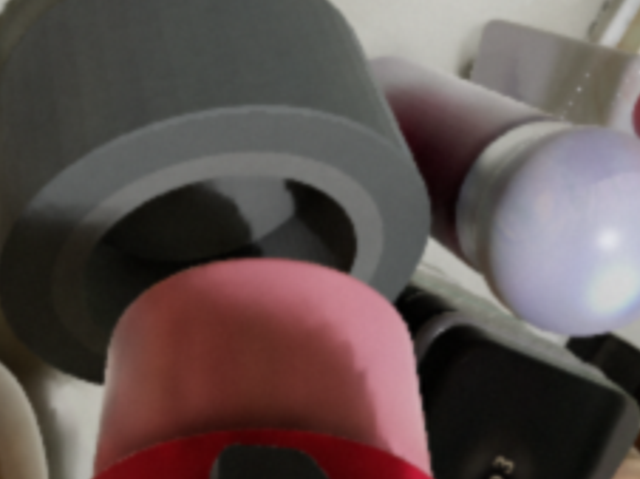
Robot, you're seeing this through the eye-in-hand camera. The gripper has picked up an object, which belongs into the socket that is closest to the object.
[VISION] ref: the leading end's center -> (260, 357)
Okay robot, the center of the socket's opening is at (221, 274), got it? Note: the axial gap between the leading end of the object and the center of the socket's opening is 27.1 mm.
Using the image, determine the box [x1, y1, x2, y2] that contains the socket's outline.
[80, 175, 356, 355]
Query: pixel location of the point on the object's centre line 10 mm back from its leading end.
(260, 408)
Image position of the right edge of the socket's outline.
(356, 239)
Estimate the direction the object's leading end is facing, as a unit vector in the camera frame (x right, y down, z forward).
[0.01, -0.72, 0.70]
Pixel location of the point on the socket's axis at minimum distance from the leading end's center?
(252, 395)
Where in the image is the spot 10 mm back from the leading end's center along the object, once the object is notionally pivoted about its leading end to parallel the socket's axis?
(274, 409)
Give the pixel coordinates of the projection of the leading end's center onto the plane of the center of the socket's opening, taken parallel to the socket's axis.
(228, 234)
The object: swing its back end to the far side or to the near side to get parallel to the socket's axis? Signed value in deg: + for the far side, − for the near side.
6
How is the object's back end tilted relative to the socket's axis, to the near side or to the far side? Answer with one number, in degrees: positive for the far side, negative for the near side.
-6
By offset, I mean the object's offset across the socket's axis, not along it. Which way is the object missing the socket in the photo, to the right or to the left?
It's missing it to the right.
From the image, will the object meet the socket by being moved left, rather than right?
Yes
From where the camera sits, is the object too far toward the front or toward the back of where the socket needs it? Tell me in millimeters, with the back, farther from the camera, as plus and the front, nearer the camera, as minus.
-11.2 mm
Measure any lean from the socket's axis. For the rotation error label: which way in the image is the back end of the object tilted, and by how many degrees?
Left, 11°
